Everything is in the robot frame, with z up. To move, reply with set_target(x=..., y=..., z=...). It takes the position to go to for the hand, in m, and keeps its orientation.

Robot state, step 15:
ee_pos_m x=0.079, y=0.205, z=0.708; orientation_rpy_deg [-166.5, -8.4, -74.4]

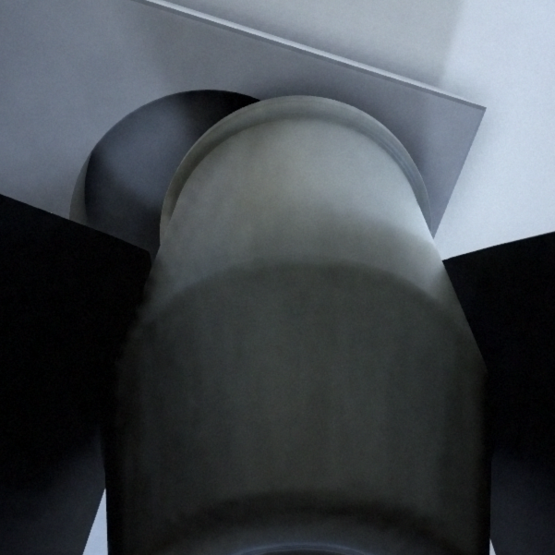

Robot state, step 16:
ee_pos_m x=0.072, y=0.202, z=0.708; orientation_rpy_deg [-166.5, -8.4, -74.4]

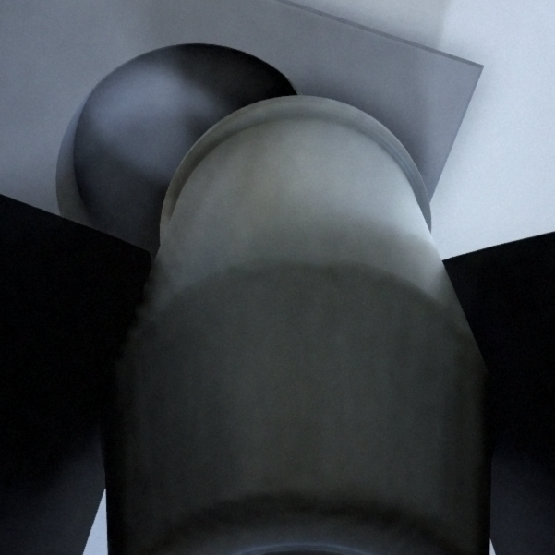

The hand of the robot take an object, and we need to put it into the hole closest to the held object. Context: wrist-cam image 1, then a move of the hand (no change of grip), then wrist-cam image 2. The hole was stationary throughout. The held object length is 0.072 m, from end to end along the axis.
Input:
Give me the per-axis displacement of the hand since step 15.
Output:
x=-0.007, y=-0.003, z=0.000
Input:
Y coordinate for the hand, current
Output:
0.202
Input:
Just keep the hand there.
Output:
set_target(x=0.072, y=0.202, z=0.708)
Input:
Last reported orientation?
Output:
[-166.5, -8.4, -74.4]
